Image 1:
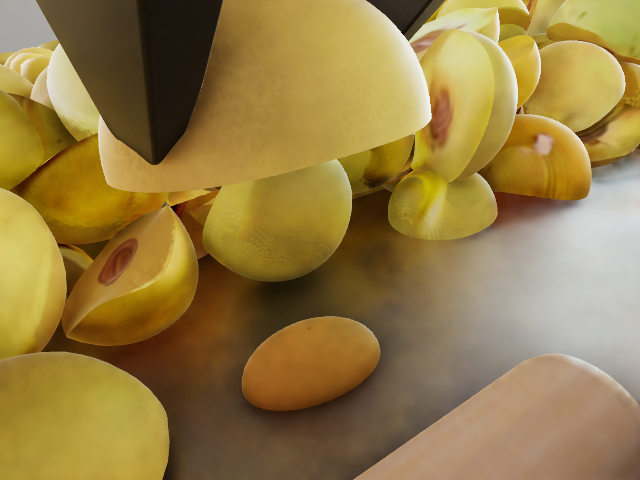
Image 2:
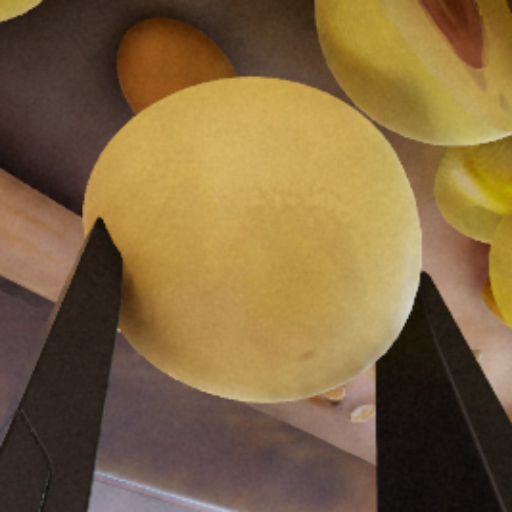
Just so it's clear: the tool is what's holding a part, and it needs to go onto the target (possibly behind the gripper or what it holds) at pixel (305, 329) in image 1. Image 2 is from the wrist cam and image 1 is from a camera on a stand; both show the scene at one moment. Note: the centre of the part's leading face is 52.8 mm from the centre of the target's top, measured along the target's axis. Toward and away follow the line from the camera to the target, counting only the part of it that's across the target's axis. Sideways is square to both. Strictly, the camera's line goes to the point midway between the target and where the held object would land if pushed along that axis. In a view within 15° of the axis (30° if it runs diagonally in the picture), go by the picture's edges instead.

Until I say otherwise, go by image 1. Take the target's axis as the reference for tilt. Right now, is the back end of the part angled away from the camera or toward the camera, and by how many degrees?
Toward the camera, 4 degrees
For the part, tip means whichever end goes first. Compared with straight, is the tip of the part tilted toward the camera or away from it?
The tip is tilted 4° away from the camera.
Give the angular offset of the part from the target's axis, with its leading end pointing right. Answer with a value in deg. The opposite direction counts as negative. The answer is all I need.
1
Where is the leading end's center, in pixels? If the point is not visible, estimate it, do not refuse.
(276, 137)
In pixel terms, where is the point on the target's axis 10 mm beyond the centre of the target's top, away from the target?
(299, 299)
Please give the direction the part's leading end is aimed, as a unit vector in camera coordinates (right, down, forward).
[0.17, 0.87, 0.46]
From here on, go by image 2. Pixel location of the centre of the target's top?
(194, 107)
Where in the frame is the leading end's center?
(259, 237)
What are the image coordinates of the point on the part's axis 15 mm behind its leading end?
(278, 288)
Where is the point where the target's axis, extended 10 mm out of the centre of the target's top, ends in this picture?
(204, 126)
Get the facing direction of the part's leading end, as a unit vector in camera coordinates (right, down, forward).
[-0.22, -0.60, 0.77]
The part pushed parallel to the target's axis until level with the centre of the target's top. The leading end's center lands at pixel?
(197, 115)
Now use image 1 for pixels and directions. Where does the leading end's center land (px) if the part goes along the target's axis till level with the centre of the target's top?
(313, 328)
